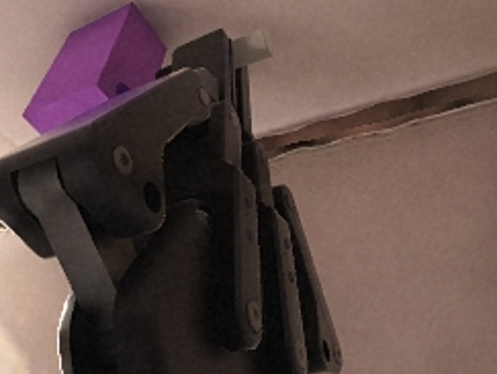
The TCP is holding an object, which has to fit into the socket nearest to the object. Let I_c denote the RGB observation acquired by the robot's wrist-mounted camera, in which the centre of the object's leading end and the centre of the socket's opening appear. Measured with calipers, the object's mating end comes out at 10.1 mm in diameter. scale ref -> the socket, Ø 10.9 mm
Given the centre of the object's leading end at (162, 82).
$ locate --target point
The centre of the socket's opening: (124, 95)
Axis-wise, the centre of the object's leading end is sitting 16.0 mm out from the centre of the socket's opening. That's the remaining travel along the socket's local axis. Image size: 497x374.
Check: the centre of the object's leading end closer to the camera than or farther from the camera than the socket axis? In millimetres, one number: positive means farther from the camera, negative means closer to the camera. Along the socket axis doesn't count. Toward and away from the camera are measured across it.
3.2
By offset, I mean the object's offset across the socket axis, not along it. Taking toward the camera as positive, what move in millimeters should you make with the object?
3.2 mm
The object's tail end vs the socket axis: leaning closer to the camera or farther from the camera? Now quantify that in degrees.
0 deg
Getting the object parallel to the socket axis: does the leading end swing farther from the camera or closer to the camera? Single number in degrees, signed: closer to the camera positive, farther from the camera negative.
0
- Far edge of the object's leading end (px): (167, 79)
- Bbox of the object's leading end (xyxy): [154, 70, 169, 94]
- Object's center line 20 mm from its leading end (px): (206, 64)
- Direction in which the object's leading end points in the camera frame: [-0.84, 0.32, 0.44]
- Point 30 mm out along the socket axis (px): (188, 70)
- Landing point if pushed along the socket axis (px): (129, 95)
